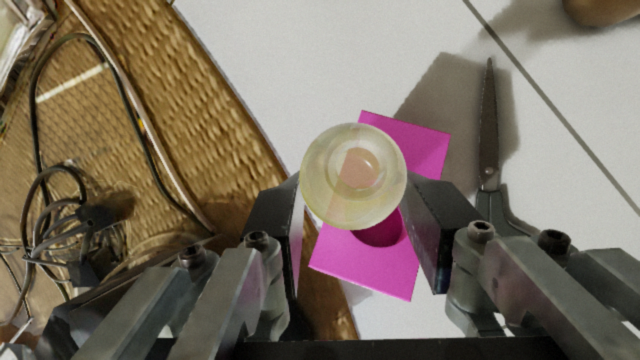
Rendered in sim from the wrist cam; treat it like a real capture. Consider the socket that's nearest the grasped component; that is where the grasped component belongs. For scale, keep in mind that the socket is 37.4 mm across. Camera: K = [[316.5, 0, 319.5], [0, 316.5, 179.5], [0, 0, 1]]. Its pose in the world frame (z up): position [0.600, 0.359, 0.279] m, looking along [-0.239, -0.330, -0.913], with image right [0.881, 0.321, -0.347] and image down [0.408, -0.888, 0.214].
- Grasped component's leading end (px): (344, 187)
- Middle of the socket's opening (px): (379, 212)
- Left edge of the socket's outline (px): (344, 212)
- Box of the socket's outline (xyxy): [344, 179, 414, 247]
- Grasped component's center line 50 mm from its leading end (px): (349, 179)
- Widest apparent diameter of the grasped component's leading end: 63 px
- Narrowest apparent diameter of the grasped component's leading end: 62 px
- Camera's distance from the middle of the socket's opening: 17.4 cm
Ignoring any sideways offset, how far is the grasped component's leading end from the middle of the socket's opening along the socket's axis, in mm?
Can't tell exactly when looking along the axis: probably 0 to 13 mm. A look from the side would settle it.
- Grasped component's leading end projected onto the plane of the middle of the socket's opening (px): (344, 190)
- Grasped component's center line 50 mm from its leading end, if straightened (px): (346, 150)
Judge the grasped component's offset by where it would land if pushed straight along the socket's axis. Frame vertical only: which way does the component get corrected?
Toward the bottom
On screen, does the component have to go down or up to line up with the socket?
Down
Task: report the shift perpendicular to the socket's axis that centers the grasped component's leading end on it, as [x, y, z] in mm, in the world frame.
[22.2, -2.8, 0.4]
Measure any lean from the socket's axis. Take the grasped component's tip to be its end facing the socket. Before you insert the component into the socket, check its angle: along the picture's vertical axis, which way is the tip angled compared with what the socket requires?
Up
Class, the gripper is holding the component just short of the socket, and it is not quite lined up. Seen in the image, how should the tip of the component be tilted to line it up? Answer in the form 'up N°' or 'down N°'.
down 13.0°
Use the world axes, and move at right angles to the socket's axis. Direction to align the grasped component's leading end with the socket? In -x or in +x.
+x
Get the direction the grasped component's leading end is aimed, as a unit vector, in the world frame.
[-0.17, -0.39, -0.90]
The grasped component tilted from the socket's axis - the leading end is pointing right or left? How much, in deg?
Left, 1.0°
